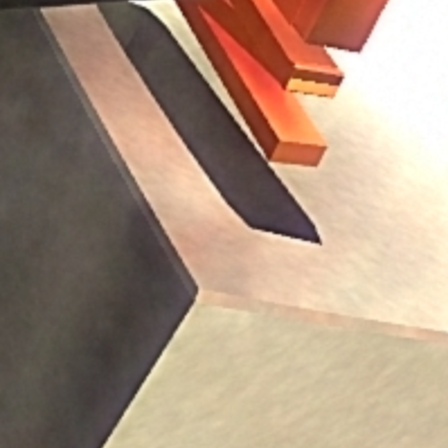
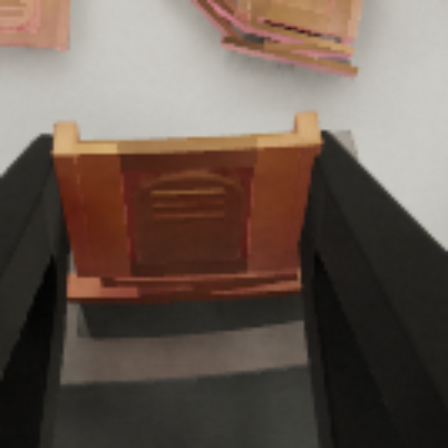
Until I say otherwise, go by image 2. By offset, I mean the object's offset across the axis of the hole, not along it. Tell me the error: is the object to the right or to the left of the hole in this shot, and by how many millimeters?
To the left, 1.7 millimeters

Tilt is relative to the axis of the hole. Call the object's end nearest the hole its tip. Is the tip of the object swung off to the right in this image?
No.

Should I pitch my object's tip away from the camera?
No.

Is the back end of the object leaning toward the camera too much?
Yes
